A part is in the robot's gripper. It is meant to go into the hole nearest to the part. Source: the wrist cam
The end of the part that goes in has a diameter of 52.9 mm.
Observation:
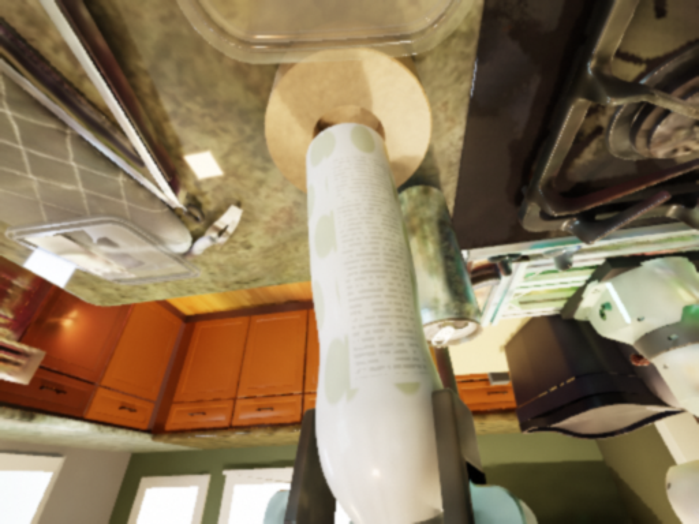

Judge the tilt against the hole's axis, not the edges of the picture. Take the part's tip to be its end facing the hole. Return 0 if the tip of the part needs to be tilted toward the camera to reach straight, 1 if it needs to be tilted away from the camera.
1
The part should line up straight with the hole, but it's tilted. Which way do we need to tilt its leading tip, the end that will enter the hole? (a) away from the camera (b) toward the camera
a
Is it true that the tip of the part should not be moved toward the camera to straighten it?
Yes
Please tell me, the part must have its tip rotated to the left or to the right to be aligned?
To the right.
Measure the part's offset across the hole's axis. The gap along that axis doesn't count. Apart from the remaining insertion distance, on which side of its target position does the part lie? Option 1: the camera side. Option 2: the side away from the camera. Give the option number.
1
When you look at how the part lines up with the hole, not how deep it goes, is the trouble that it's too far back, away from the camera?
No
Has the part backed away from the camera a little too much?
No
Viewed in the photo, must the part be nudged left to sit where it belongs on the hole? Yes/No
No
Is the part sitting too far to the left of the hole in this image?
Yes
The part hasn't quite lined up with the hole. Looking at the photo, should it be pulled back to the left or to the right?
It should be pulled back to the right.
